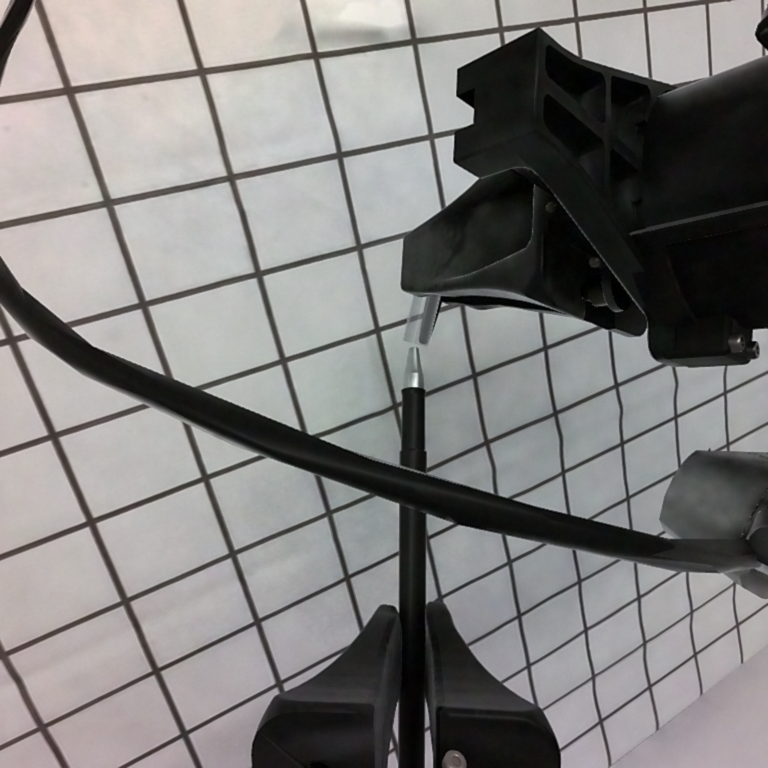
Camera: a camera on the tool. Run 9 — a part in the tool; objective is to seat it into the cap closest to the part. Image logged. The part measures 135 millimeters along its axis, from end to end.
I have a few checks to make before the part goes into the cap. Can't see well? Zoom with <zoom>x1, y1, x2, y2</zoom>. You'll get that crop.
<zoom>340, 320, 450, 430</zoom>
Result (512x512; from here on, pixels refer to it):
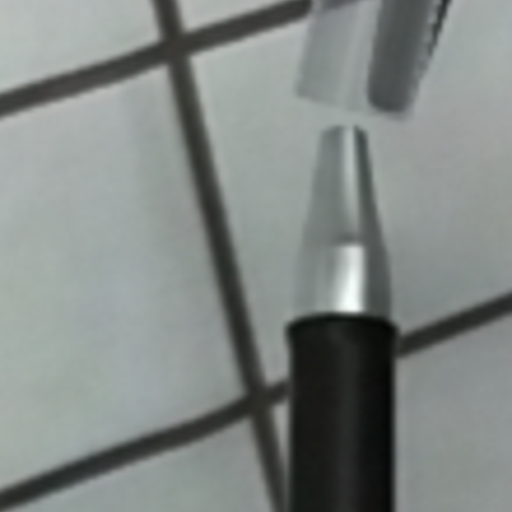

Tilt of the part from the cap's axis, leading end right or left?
left

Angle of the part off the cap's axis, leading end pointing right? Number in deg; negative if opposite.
-13

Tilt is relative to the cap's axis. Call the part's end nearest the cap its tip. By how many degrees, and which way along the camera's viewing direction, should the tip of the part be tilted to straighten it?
20° toward the camera

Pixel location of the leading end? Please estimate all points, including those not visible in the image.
(342,130)

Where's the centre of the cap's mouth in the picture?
(350,109)

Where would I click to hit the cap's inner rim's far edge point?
(350,109)

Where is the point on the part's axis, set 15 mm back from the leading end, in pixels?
(342,322)

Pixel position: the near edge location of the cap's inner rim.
(350,110)

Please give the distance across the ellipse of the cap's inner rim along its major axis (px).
114

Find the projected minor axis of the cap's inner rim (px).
1

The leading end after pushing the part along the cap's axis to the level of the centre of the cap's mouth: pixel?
(347,110)

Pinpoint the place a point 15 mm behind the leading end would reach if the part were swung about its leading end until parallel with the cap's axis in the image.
(297,321)

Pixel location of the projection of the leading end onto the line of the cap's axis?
(346,129)
